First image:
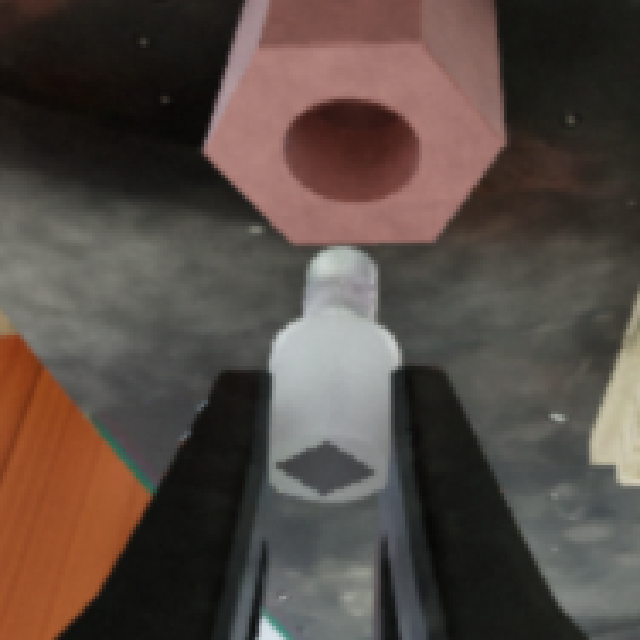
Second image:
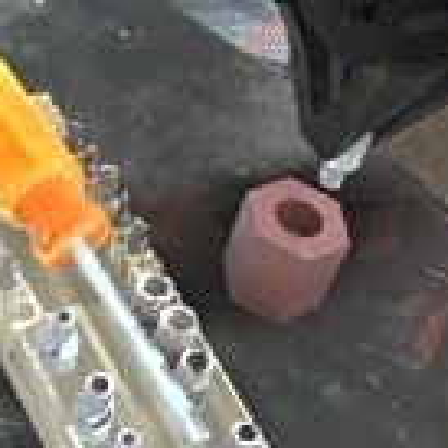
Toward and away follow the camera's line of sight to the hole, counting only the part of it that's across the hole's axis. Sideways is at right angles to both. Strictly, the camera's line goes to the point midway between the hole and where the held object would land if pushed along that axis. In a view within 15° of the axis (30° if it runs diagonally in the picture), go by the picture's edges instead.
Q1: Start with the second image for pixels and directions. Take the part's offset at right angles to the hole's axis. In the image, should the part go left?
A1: Yes

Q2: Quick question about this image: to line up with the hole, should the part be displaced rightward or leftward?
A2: It should be displaced leftward.

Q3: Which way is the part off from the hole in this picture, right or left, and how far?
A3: Right, 4.0 mm

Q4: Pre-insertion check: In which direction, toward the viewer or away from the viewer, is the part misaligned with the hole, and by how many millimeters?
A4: Toward the viewer, 4.4 mm

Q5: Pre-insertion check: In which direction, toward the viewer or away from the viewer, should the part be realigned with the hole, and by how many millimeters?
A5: Away from the viewer, 4.4 mm

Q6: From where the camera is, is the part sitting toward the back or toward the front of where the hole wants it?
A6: front
